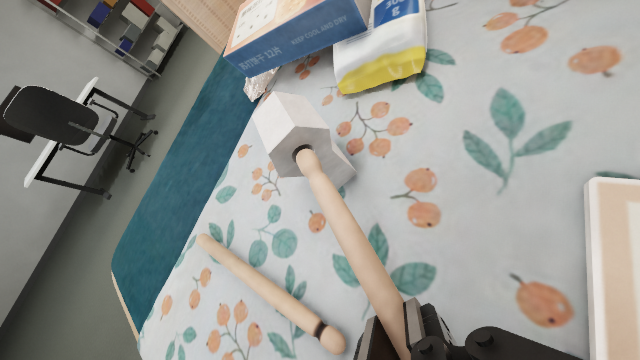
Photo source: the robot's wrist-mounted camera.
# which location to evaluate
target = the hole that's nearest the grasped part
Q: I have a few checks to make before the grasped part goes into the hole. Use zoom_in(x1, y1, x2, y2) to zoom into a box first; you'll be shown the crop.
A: zoom_in(240, 80, 350, 190)
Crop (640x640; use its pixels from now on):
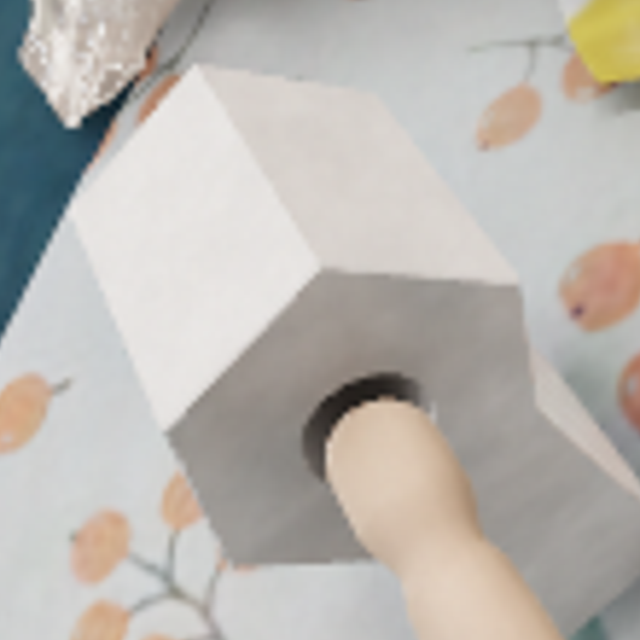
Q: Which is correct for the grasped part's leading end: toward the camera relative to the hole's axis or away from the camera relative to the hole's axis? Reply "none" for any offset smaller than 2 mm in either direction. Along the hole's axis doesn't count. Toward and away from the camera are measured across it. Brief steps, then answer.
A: Leading end at x=360, y=413, hole at x=369, y=432
Gap along the axis ≈ 4.7 mm
Pushed straight in, it lands at x=347, y=391
Its miss has a component of 46.8 px toward the camera
Scale that way ≈ 5.6 px/mm
Offset = 46.8 / 5.6 = 8.4 mm
Answer: Toward
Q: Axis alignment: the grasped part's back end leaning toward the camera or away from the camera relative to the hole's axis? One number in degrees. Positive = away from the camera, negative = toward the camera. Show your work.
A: If it were straight, the grasped part would be seen about 44° from end-on
It's seen about 60° from end-on
Its back end leans 60 - 44 = 16° away from the camera, so its leading end points toward the camera
Answer: 16
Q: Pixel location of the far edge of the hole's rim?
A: x=393, y=475
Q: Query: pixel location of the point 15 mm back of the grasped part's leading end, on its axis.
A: x=414, y=508
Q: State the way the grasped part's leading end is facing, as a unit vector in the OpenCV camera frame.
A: [-0.46, -0.81, 0.37]
